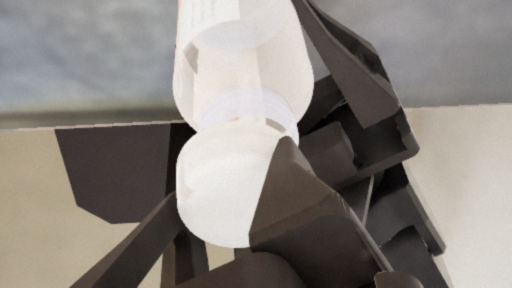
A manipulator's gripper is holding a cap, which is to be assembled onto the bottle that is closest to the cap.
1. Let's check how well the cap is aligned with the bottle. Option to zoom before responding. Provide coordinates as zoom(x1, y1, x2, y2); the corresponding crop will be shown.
zoom(100, 20, 320, 240)
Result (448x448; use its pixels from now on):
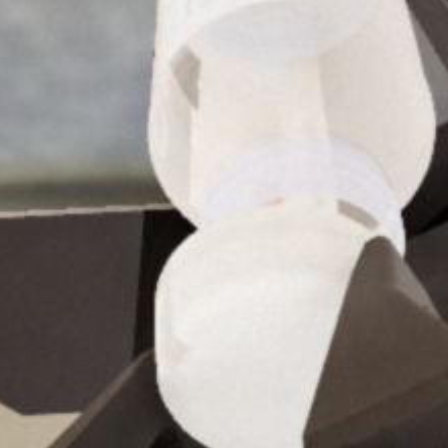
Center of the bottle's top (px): [304, 270]
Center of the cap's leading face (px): [281, 299]
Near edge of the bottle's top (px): [298, 189]
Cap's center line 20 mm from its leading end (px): [285, 383]
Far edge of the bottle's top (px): [309, 342]
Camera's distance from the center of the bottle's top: 20.2 cm
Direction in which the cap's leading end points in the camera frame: [-0.06, -0.62, 0.78]
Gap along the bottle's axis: 7.3 mm
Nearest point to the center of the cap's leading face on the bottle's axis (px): [306, 297]
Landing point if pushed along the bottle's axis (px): [279, 271]

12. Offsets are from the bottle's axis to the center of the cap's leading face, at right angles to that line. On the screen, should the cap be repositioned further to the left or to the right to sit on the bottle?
It should be repositioned further to the right.

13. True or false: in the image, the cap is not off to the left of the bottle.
False
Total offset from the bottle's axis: 4.4 mm
